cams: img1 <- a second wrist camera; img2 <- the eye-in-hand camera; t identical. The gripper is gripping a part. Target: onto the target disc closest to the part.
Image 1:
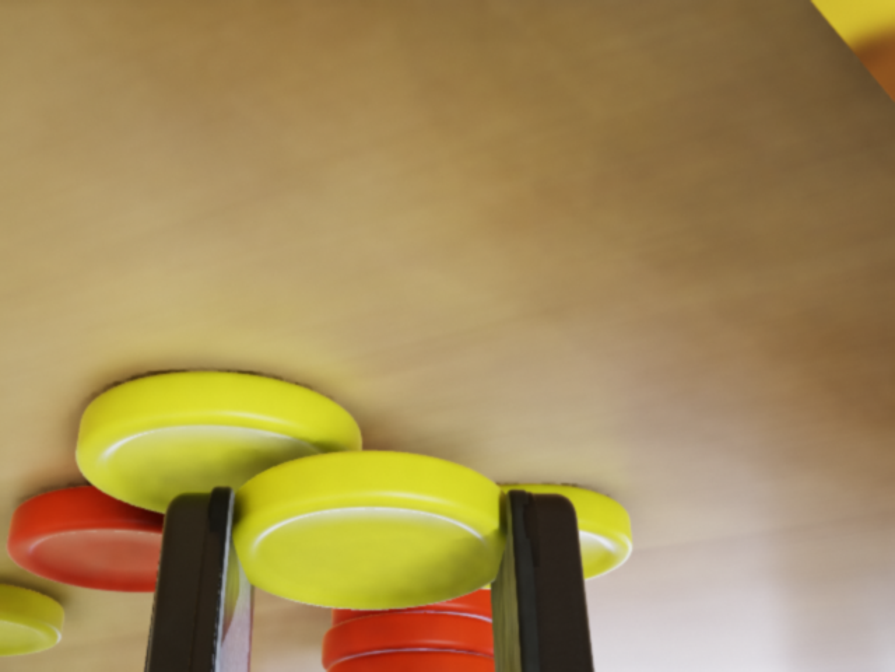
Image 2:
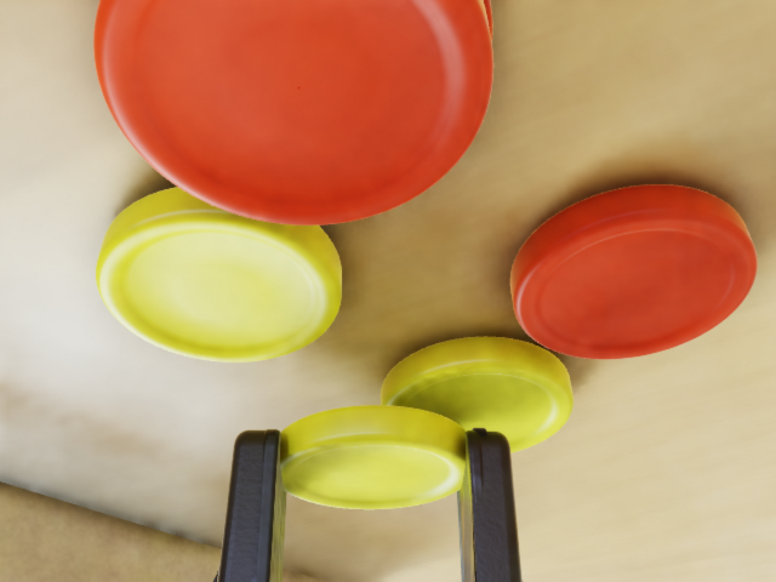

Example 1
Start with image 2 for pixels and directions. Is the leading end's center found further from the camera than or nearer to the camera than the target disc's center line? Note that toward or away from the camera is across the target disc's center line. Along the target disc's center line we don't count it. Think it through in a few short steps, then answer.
Image 2: leading end at (373, 445), target disc at (477, 417)
Image 1: leading end at (371, 513), target disc at (220, 476)
Let g be the gap along the axis, d the offset away from image 2's camera, and s the offset to the right in image 2
s ≈ -17.2 mm
In image 2 it looks 2.9 mm out along the axis: 0.88 g + 0.48 d + 0.04 s = 2.9
In image 1 it looks 3.1 mm out along the axis: 0.93 g - 0.35 d + 0.09 s = 3.1
Solving: g = 4.6 mm, d = -1.0 mm
Answer: Nearer

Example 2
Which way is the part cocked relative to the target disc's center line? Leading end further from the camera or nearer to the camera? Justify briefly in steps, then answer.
If it were straight, the part would be seen about 63° from end-on
It's seen about 68° from end-on
Its rear end leans 68 - 63 = 5° further from the camera, so its leading end points nearer to the camera
Answer: Nearer

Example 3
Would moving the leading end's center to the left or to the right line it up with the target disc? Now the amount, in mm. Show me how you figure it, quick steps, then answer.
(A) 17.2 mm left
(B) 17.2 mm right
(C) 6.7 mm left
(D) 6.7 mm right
Leading end at (373, 445), target disc at (477, 417)
Gap along the axis ≈ 4.7 mm
Pushed straight on, it lands at (372, 419)
Its miss has a component of 104.2 px to the left
Scale that way ≈ 6.07 px/mm
Offset = 104.2 / 6.07 = 17.2 mm
Answer: B
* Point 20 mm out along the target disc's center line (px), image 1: (205, 655)
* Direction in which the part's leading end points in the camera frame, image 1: [-0.02, -0.83, 0.56]
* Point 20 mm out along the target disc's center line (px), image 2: (489, 536)
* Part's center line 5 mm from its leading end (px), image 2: (373, 474)
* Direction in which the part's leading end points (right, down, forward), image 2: [-0.02, -0.83, 0.55]
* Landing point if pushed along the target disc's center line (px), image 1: (372, 474)
